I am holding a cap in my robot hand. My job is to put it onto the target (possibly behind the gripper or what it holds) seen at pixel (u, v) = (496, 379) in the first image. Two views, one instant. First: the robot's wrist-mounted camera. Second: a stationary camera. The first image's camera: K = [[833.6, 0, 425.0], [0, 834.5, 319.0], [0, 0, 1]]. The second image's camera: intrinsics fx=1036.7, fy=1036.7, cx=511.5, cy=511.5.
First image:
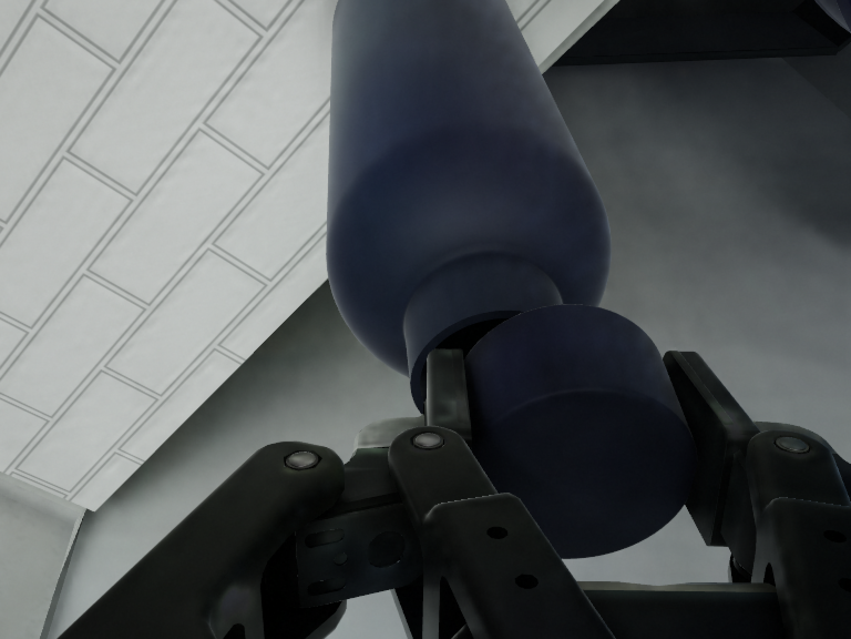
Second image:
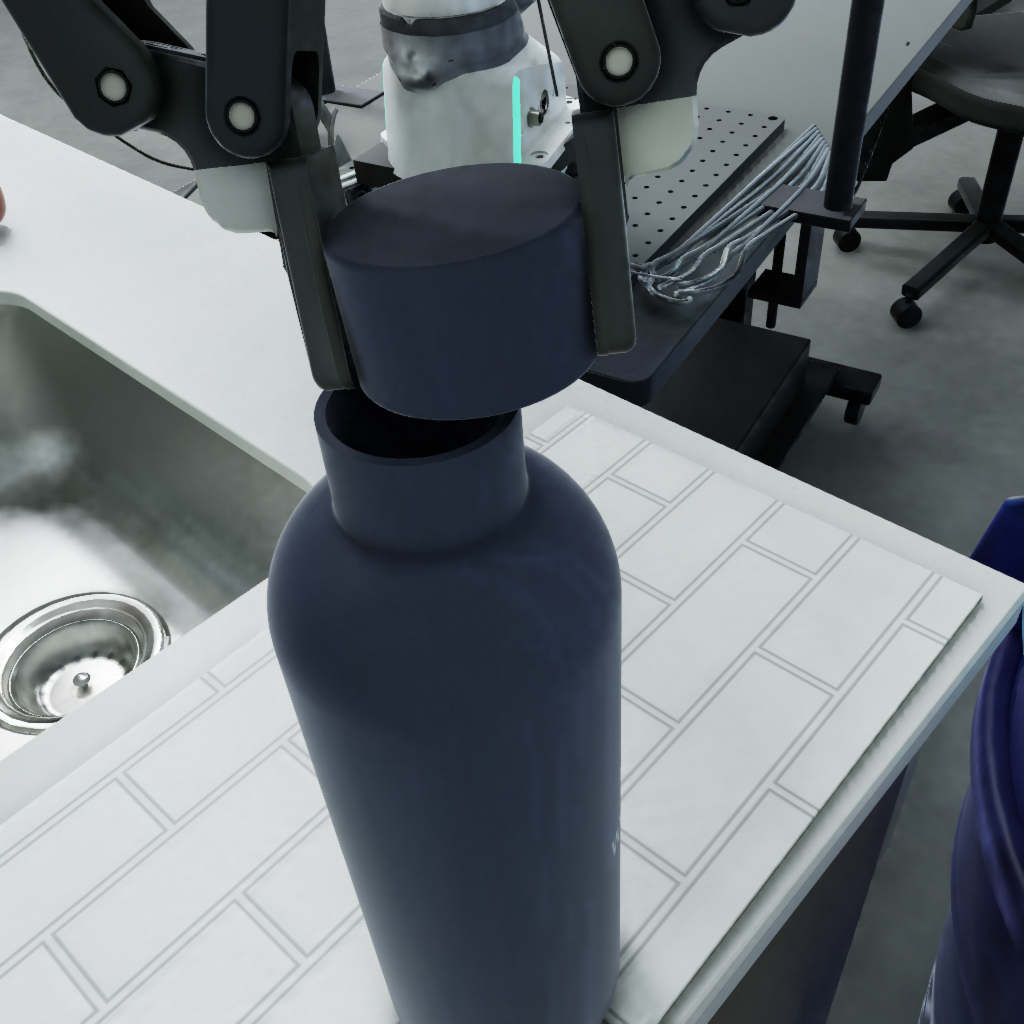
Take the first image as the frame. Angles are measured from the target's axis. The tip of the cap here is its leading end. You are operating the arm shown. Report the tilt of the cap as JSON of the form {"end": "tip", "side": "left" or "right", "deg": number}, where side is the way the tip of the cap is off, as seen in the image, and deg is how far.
{"end": "tip", "side": "right", "deg": 3}
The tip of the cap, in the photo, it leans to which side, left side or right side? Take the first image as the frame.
right
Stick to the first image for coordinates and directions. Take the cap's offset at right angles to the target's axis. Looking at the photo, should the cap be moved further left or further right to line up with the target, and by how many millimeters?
Further left, 12.0 mm
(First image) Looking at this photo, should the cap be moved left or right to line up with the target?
It should be moved left.
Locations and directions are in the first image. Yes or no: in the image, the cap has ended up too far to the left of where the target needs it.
No
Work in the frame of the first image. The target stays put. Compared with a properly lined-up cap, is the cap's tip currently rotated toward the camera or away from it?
The tip is rotated 5° away from the camera.
